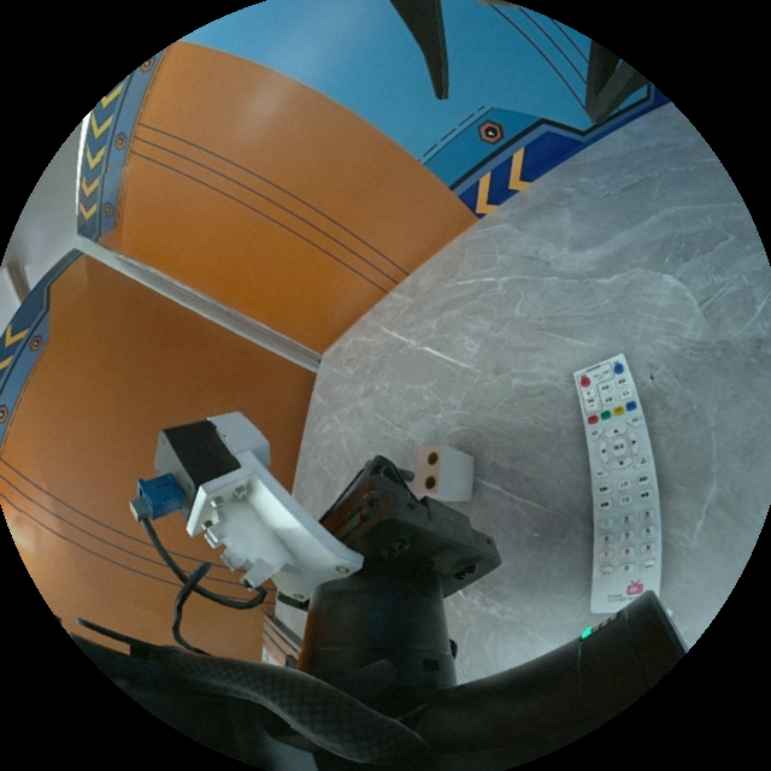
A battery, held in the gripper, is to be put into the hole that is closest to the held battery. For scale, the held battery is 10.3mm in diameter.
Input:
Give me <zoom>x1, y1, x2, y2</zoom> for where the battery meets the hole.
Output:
<zoom>340, 430, 470, 560</zoom>
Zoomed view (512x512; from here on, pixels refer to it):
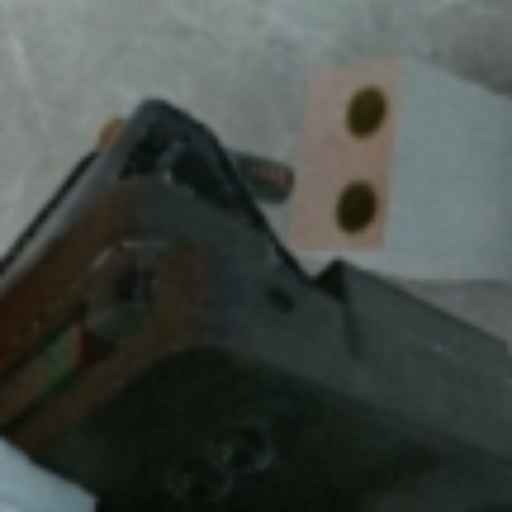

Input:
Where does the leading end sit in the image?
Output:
[277, 184]

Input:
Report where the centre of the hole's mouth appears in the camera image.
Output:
[356, 207]

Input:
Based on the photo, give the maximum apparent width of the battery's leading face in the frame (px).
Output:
50 px

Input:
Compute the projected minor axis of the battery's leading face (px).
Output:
36 px

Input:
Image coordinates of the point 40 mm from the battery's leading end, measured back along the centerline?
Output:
[126, 147]

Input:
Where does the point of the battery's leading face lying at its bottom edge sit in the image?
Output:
[271, 208]

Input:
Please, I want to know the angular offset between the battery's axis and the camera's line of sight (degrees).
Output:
44.0 degrees

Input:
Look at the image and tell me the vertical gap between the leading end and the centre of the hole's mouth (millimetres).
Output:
23.8 mm

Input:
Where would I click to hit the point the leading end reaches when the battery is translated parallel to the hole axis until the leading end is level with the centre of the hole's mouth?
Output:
[356, 205]

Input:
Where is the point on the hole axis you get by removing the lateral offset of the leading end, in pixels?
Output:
[277, 185]

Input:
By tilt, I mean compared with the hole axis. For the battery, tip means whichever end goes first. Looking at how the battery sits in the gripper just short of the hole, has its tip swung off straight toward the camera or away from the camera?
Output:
Its tip has swung 4.0° away from the camera.

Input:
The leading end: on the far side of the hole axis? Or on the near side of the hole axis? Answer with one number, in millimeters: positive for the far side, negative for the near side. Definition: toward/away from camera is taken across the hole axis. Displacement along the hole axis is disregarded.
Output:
0.2
